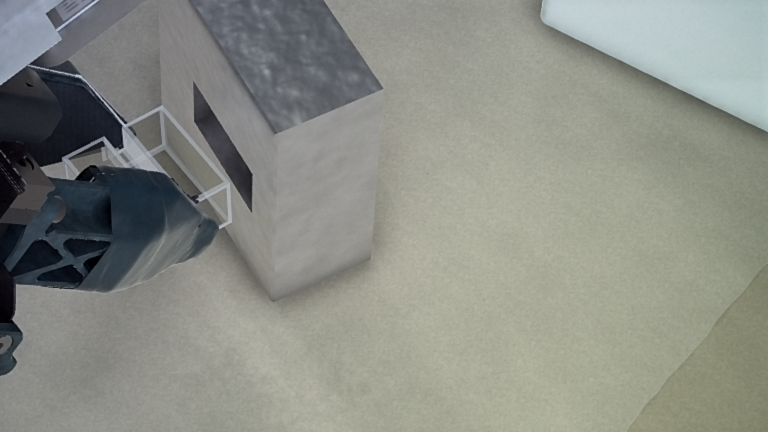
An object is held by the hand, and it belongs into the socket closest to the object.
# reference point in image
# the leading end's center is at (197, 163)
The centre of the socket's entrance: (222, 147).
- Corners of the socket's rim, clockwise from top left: (193, 80), (252, 173), (252, 214), (193, 121)
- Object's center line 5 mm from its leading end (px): (179, 172)
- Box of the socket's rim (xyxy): [193, 80, 252, 214]
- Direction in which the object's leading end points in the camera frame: [0.81, -0.46, 0.36]
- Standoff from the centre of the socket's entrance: 6.3 mm
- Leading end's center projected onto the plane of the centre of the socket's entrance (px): (220, 153)
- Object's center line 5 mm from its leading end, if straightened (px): (178, 171)
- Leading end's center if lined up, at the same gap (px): (198, 157)
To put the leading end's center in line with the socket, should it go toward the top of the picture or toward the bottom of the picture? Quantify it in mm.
Up, 1.3 mm
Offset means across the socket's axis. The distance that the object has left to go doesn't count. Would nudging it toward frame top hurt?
No
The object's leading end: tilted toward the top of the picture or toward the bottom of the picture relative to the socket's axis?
Up
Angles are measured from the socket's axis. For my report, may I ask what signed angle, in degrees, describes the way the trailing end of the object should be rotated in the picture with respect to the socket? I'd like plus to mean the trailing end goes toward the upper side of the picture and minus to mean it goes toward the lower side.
+5°
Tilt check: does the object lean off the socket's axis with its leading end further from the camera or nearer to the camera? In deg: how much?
Further, 4°
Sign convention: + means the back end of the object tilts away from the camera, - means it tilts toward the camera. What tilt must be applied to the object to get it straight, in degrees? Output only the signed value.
+4
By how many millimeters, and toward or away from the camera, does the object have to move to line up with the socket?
3.7 mm toward the camera.
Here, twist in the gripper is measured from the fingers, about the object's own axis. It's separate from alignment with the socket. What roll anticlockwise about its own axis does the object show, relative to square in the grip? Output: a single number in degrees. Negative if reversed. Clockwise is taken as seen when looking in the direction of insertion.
+3
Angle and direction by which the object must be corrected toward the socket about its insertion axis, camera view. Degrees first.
4° clockwise
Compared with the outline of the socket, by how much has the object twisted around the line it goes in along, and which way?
Anticlockwise, 4°.
